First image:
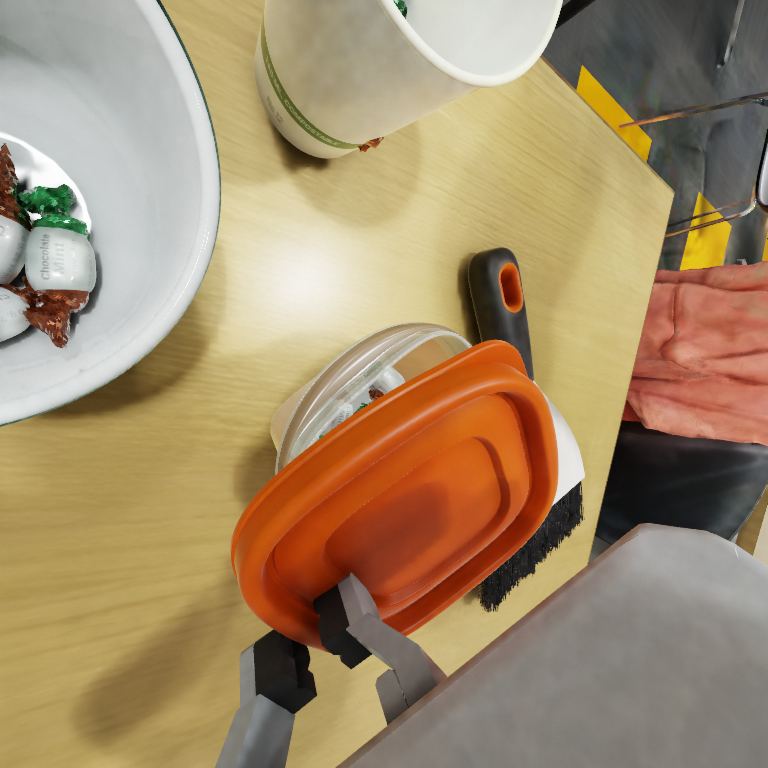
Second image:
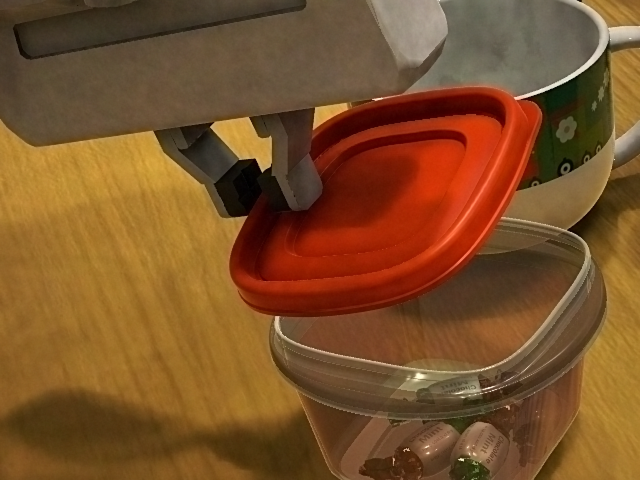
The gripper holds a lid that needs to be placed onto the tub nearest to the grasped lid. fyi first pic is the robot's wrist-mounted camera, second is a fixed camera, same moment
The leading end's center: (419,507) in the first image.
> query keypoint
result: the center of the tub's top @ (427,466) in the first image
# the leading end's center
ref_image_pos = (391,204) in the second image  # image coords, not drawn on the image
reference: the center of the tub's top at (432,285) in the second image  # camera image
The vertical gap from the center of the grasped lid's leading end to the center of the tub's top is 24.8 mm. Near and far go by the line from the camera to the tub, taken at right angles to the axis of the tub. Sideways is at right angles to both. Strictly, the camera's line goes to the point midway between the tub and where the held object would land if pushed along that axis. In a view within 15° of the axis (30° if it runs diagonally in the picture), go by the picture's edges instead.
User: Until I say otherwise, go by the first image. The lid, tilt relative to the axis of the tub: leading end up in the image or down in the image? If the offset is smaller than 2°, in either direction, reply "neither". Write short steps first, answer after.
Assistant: Leading end at (419,507)
10 mm back along its center line: (434,528)
If it were straight, that would be at (438,520)
The difference has a component of 9.1 px down in the image
At about 3.0 px/mm, that's 9.1 / 3.0 = 3.0 mm
Its tail end leans asin(3.0 / 10) = 17° that way, so its leading end points up in the image
Final answer: Up
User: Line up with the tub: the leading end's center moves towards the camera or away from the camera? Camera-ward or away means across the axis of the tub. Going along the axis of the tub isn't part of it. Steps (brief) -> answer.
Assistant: The first image: leading end at (419,507), tub at (427,466)
The second image: leading end at (391,204), tub at (432,285)
Let g be the gap along the axis, d the offset away from the first image's camera, and s the offset downward in the first image
s ≈ 15.4 mm
In the first image it looks 4.1 mm out along the axis: 0.71 g + 0.7 d - 0.04 s = 4.1
In the second image it looks 32.4 mm out along the axis: 0.85 g - 0.52 d + 0.12 s = 32.4
Solving: g = 24.7 mm, d = -18.3 mm
Final answer: Away
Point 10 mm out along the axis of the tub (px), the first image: (442,475)
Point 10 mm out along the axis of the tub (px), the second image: (429,262)
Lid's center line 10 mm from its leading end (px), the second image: (379,185)
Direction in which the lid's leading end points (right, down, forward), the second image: [0.47, 0.72, 0.51]
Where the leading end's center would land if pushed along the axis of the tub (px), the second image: (400,260)
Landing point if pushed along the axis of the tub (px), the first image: (383,481)
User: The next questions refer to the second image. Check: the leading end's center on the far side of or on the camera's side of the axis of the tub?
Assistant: Far side
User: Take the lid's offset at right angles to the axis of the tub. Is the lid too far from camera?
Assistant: Yes
